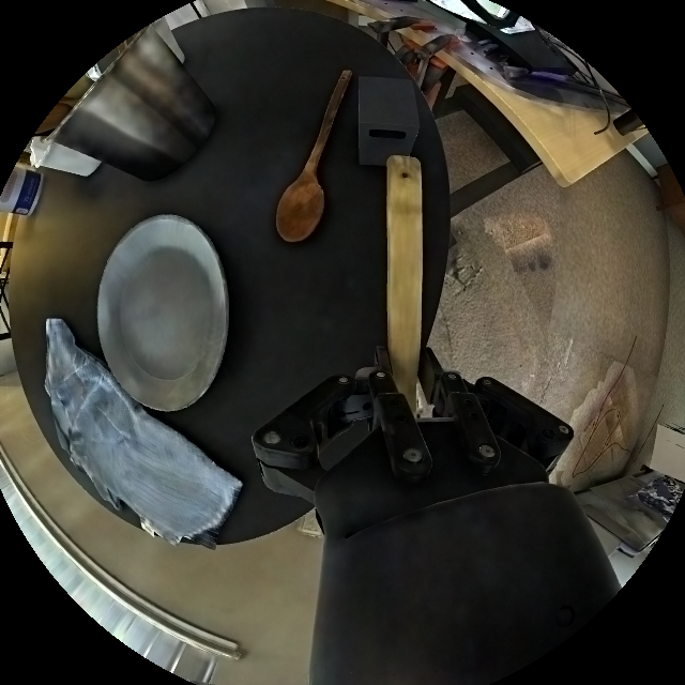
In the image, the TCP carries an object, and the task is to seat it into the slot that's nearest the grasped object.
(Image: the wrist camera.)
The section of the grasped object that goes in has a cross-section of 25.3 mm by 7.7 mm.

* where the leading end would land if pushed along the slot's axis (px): (402, 137)

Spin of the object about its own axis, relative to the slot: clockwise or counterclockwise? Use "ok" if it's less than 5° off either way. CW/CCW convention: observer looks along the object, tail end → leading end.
ok
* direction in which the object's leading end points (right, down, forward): [0.04, -1.00, -0.07]

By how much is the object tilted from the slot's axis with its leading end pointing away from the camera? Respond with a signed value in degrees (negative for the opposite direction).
4
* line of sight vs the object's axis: 53°
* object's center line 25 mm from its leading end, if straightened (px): (405, 185)

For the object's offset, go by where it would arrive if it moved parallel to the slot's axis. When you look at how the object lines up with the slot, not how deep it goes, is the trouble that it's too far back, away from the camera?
Yes

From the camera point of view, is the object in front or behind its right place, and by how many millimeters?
Behind, 5 mm
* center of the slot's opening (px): (387, 134)
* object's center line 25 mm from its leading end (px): (405, 184)
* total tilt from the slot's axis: 4°
